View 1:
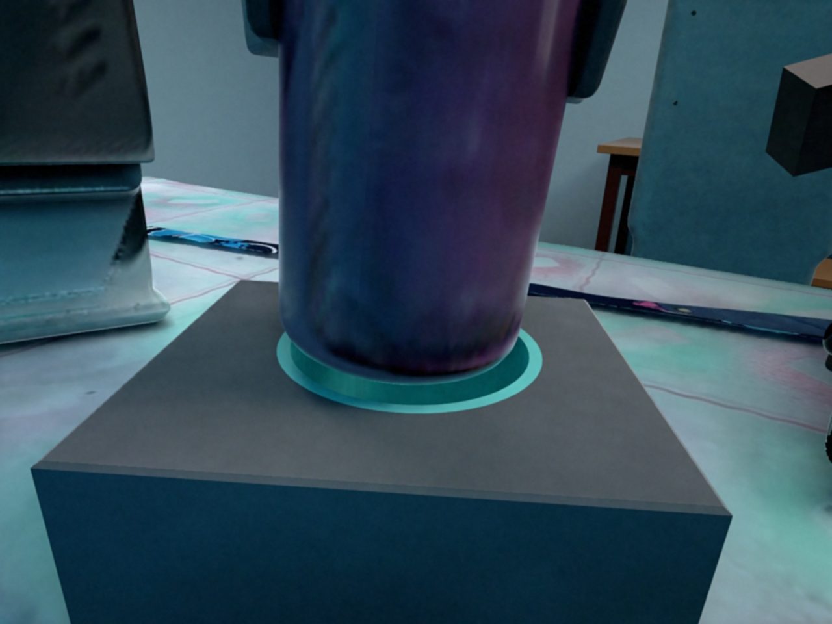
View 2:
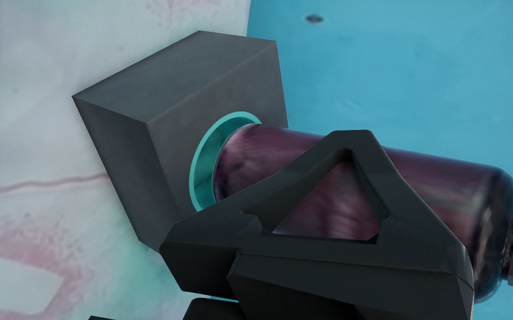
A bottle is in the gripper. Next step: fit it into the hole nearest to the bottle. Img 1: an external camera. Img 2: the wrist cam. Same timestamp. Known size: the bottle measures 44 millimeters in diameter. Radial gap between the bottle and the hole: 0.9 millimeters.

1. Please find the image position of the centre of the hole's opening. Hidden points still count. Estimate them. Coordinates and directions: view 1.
(410, 343)
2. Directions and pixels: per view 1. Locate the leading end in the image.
(398, 331)
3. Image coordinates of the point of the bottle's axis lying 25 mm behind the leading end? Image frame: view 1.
(411, 200)
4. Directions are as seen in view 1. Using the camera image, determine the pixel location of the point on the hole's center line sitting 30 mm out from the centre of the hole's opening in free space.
(416, 187)
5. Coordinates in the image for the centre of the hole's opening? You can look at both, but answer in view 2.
(232, 167)
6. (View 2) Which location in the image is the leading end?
(242, 170)
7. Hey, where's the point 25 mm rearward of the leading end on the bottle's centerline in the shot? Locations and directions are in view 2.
(288, 183)
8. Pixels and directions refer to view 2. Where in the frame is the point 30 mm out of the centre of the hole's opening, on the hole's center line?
(286, 188)
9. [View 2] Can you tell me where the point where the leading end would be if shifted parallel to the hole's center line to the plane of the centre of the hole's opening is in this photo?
(236, 168)
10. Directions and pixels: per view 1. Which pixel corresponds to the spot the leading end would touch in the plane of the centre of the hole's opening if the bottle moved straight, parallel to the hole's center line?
(397, 347)
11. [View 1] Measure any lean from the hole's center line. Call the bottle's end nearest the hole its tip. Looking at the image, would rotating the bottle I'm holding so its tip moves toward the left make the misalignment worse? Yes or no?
Yes
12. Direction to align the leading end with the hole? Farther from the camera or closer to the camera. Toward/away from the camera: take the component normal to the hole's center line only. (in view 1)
Farther
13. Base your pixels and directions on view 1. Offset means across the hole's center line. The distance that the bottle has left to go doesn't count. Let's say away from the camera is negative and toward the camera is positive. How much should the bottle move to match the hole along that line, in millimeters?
-2.1 mm
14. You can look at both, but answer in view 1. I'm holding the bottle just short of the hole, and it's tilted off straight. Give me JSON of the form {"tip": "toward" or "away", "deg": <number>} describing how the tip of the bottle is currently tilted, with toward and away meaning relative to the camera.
{"tip": "away", "deg": 3}
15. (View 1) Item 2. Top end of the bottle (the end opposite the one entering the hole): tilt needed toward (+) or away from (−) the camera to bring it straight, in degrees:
-3°
